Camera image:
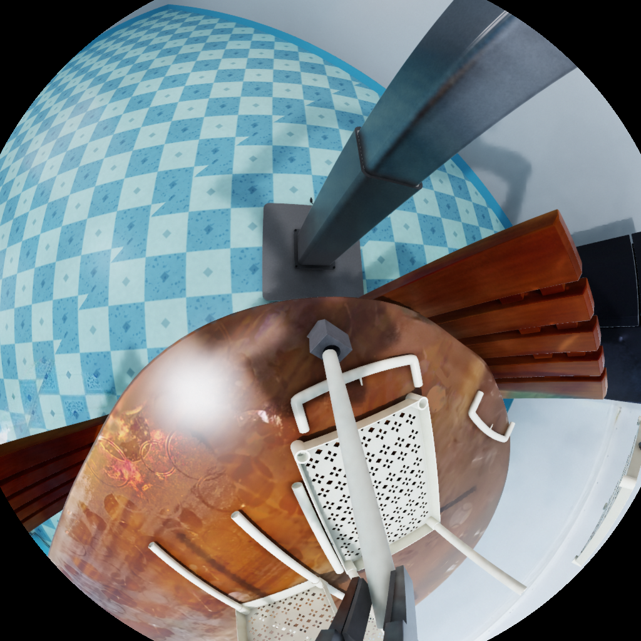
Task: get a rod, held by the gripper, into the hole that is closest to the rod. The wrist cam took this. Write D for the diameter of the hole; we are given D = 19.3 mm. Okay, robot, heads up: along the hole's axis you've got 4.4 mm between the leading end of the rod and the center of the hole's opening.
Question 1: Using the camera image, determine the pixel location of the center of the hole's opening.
(331, 352)

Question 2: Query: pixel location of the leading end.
(329, 355)

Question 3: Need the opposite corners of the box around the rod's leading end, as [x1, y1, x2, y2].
[322, 349, 336, 360]

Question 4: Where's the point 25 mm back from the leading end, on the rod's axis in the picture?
(332, 369)

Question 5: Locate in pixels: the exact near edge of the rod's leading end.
(328, 349)

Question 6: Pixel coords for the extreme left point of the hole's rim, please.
(322, 353)

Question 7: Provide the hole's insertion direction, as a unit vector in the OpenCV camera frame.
[-0.06, -0.48, 0.87]

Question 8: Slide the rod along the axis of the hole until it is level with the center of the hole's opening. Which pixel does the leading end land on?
(329, 352)

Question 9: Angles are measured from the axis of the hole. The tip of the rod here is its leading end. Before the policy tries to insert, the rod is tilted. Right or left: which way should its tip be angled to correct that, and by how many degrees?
Right, 3.0 degrees

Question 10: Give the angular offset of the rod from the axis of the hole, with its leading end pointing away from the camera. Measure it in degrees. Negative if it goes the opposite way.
1.2
